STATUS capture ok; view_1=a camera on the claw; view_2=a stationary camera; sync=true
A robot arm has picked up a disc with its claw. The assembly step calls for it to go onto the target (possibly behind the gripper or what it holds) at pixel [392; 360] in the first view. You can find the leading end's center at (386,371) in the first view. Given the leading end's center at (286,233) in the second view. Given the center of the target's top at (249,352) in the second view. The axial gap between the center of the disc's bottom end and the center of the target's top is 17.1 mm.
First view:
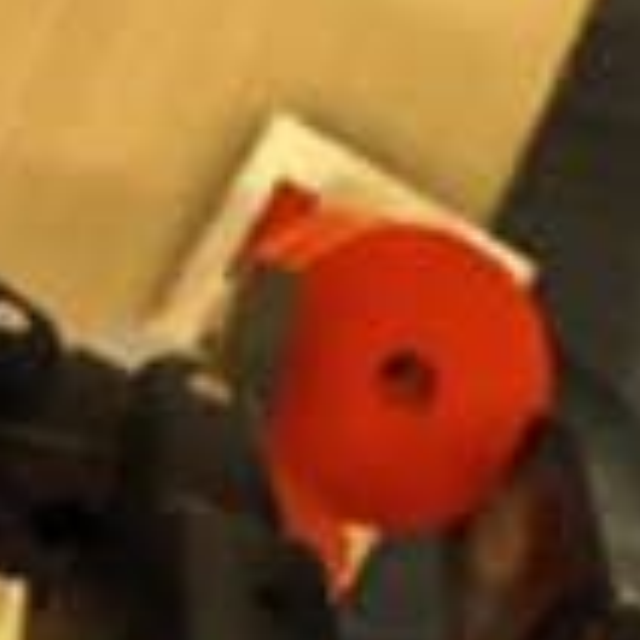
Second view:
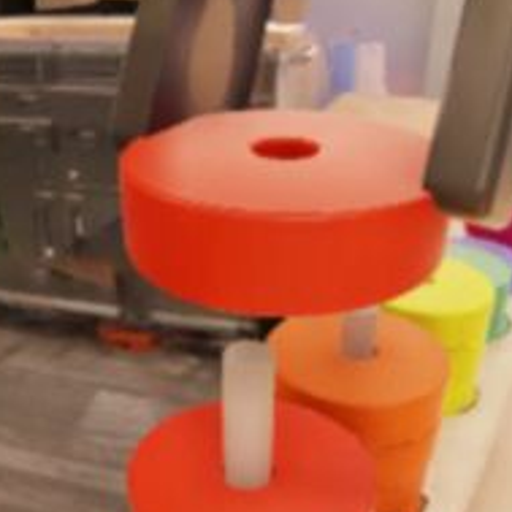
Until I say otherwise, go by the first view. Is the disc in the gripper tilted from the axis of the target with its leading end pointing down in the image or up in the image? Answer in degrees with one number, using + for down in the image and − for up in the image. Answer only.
4
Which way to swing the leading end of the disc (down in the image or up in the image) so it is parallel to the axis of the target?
up
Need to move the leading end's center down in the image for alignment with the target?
yes
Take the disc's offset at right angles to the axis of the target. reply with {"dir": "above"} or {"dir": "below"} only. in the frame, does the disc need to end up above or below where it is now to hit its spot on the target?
{"dir": "below"}
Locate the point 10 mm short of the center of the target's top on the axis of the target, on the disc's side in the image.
(405,373)
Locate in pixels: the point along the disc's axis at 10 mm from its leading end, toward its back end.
(403,379)
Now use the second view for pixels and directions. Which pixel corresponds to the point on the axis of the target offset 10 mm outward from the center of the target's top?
(251,281)
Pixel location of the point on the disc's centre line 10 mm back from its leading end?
(288,150)
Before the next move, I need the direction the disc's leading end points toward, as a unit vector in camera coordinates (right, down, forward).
[-0.06, 0.90, 0.43]
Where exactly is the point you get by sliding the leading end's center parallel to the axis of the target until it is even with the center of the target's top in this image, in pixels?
(278,359)
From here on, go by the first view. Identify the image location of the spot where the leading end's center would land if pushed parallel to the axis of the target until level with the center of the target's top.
(365,349)
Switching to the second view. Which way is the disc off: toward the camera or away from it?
Toward the camera, 2 mm.
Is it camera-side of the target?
Yes.
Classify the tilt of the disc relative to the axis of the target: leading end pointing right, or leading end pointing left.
right
